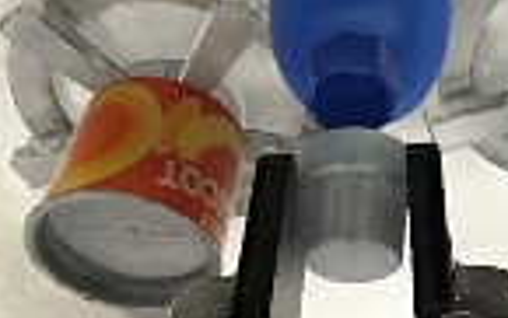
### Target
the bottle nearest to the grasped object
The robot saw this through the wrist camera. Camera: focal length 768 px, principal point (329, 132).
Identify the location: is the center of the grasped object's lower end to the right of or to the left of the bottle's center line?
right

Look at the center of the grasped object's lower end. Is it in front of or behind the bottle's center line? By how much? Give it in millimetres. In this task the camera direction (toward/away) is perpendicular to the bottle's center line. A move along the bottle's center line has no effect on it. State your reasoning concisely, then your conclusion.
Leading end at (354, 161), bottle at (350, 102)
Gap along the axis ≈ 6.5 mm
Pushed straight on, it lands at (356, 139)
Its miss has a component of 37.0 px away from the viewer
Scale that way ≈ 3.54 px/mm
Offset = 37.0 / 3.54 = 10.5 mm
=> behind, 10.5 mm

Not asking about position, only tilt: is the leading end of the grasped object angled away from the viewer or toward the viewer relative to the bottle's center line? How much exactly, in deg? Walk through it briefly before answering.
Leading end at (354, 161)
20 mm back along its center line: (352, 247)
If it were straight, that would be at (348, 236)
The difference has a component of 11.9 px away from the viewer
At about 3.32 px/mm, that's 11.9 / 3.32 = 3.6 mm
Its tail end leans asin(3.6 / 20) = 10° that way, so its leading end points toward the viewer
=> toward, 10°
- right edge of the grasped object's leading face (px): (414, 163)
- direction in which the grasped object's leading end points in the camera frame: [0.04, -0.80, 0.59]
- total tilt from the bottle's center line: 11°
